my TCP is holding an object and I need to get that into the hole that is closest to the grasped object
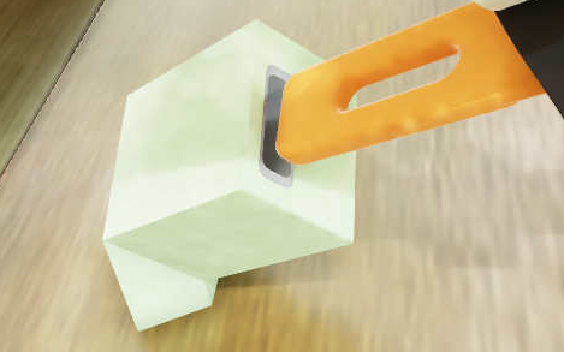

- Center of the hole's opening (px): (279, 125)
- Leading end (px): (286, 122)
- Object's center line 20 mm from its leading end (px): (366, 94)
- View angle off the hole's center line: 51°
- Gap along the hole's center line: 1.6 mm
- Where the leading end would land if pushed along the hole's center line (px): (280, 125)
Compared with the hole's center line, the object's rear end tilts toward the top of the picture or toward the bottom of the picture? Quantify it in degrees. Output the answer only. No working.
Down, 3°
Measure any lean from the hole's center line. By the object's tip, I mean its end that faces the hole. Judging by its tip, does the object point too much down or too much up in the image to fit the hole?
up
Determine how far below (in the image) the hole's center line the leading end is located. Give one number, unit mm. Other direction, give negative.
0.1
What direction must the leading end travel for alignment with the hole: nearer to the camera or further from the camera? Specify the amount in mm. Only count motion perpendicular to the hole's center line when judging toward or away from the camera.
Nearer, 0.2 mm
